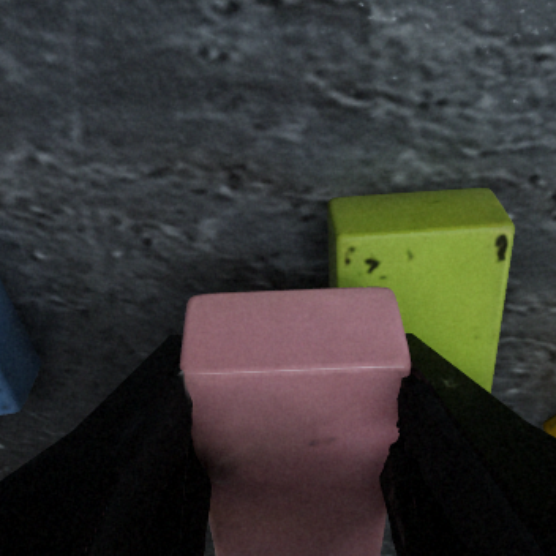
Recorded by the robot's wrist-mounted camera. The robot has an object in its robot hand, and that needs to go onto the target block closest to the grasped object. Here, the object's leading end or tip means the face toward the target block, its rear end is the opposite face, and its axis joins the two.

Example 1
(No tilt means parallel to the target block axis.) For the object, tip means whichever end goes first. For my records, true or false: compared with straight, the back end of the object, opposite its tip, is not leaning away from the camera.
False
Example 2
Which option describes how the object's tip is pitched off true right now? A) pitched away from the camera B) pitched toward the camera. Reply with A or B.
B
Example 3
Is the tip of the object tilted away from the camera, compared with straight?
No
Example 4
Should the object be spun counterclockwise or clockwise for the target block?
Counterclockwise
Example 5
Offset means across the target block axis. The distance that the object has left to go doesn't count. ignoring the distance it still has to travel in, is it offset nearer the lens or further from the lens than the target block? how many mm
nearer the lens, 5.0 mm
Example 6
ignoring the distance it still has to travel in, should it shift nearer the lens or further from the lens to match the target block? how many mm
further from the lens, 5.0 mm
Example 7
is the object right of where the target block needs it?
no
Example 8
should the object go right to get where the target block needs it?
yes
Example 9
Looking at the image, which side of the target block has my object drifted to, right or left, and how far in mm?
Left, 23.3 mm
